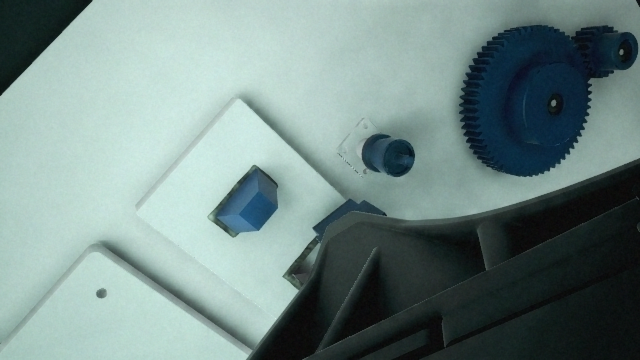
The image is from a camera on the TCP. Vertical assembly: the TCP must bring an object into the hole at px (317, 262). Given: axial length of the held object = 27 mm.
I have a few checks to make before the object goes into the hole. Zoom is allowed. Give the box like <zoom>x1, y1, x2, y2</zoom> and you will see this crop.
<zoom>210, 150, 410, 350</zoom>
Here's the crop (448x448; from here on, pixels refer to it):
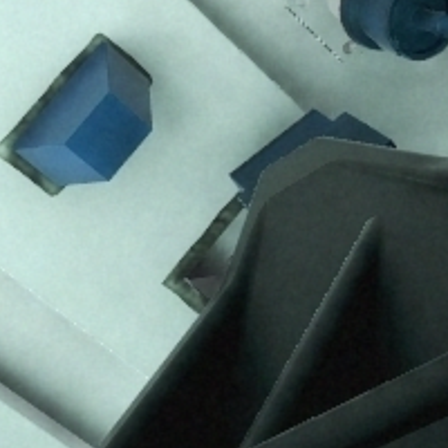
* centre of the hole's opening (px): x=240, y=252
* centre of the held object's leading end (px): x=285, y=161
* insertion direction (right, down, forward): [-0.39, -0.19, 0.90]
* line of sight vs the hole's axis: 30 degrees
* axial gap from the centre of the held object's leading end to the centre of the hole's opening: 0.30 cm
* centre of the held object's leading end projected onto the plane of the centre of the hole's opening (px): x=277, y=156
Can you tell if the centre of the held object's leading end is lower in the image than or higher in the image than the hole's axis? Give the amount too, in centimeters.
1.56 cm higher
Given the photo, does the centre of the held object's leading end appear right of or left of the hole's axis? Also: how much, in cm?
0.66 cm right
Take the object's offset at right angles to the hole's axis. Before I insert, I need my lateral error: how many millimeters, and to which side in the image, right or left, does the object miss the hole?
6.6 mm, right
